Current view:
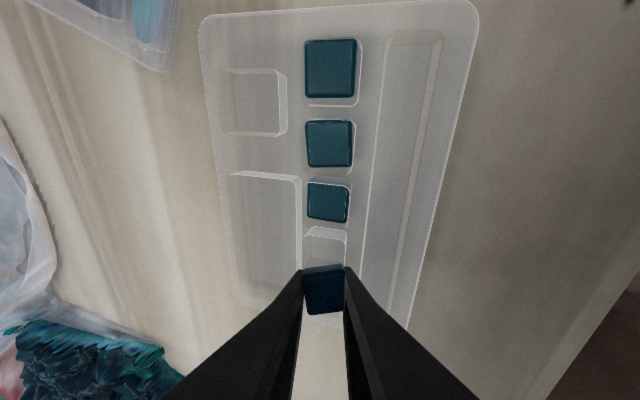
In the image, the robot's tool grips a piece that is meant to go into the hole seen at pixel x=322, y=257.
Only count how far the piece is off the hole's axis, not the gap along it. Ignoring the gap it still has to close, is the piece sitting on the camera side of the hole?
No
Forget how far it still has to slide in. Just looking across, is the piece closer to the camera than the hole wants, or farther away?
farther away
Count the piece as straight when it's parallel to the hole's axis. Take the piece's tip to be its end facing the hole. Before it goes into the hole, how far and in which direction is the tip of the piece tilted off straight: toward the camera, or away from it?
17° away from the camera
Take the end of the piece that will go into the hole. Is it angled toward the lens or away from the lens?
Away from the lens
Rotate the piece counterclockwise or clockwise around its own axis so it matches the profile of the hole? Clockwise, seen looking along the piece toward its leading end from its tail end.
Clockwise
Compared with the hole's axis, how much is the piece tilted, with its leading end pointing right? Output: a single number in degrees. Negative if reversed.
-9
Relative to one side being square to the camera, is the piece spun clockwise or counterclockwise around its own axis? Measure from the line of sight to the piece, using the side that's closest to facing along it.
Counterclockwise
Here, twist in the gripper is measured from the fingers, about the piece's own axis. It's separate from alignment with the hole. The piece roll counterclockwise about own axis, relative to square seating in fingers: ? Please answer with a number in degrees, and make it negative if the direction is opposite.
10
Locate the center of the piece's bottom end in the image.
[325, 283]
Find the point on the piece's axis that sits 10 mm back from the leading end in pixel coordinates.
[326, 294]
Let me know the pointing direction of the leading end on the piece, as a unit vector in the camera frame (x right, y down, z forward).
[0.01, -0.14, 0.99]
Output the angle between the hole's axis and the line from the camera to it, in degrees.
38°
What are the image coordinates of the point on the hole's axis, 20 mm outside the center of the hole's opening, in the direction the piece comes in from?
[311, 284]
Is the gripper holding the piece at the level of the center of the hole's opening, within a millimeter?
No
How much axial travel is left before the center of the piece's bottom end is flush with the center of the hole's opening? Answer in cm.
0.74 cm
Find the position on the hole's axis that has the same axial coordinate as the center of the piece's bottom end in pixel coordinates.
[319, 266]
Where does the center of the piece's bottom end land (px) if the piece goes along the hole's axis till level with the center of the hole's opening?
[329, 273]
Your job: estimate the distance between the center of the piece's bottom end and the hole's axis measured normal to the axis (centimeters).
1.02 cm
